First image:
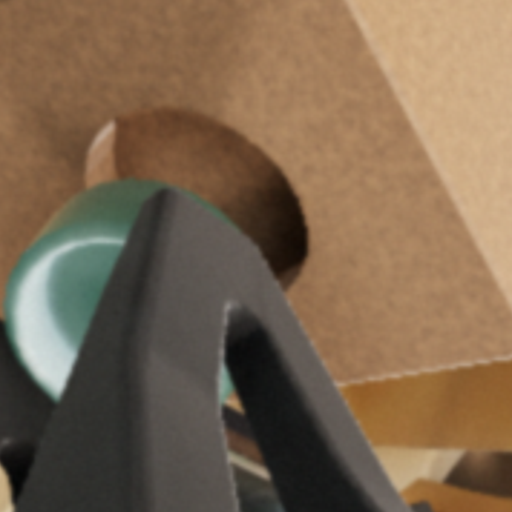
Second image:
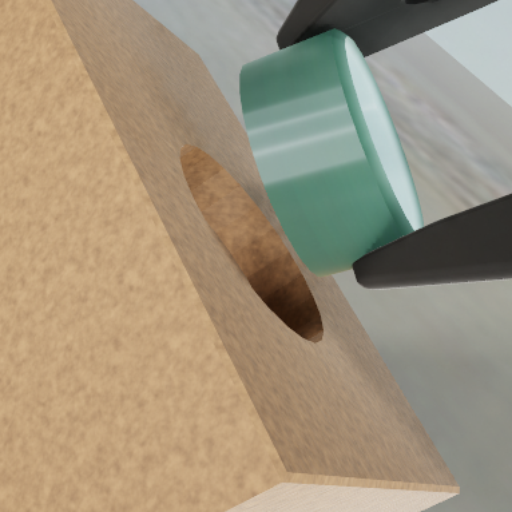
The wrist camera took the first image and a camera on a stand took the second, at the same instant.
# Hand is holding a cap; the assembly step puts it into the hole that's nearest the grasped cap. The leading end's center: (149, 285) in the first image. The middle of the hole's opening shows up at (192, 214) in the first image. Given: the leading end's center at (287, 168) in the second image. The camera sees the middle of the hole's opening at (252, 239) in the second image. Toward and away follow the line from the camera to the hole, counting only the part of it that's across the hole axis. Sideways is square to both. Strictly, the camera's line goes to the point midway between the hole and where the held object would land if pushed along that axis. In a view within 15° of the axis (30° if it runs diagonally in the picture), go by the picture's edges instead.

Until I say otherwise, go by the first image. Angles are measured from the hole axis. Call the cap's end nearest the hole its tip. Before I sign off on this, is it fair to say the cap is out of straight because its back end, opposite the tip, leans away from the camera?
No

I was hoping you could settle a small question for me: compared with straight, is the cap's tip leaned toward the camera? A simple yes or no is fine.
No

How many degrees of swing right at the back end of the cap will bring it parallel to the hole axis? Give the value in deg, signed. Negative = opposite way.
-4

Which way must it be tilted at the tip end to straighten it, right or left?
right

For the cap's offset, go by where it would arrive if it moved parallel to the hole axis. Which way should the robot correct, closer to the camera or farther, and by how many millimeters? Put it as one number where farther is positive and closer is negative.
-5.1 mm

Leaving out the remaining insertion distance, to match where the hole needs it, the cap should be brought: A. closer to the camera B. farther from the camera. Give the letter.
A
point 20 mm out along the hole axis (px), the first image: (113, 316)
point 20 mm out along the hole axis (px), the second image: (392, 149)
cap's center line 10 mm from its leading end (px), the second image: (368, 140)
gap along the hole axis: 8.9 mm
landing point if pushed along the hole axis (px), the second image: (227, 207)
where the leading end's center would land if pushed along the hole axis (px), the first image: (182, 242)

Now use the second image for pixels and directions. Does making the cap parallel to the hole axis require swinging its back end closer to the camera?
no
